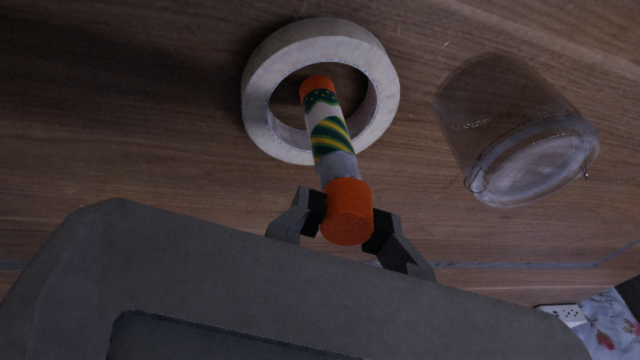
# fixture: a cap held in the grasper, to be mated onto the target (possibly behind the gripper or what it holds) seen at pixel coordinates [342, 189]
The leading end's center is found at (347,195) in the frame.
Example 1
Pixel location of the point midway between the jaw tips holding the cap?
(344,207)
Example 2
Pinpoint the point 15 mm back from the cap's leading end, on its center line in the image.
(346,216)
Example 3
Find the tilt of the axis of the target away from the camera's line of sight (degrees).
54
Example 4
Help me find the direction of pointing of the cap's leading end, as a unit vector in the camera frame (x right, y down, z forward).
[0.07, -0.68, 0.73]
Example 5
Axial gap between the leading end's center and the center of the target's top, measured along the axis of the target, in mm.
12.8 mm
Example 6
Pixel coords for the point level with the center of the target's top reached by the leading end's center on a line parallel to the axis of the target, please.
(342,177)
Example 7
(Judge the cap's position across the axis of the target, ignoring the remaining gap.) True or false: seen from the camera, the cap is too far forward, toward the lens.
True
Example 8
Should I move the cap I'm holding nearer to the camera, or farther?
I should move it farther.
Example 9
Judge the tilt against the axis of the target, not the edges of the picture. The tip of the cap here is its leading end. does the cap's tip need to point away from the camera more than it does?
no
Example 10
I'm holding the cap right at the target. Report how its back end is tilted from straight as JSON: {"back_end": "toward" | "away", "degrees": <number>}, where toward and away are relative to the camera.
{"back_end": "toward", "degrees": 10}
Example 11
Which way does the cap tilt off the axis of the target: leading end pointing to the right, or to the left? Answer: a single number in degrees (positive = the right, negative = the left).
+12
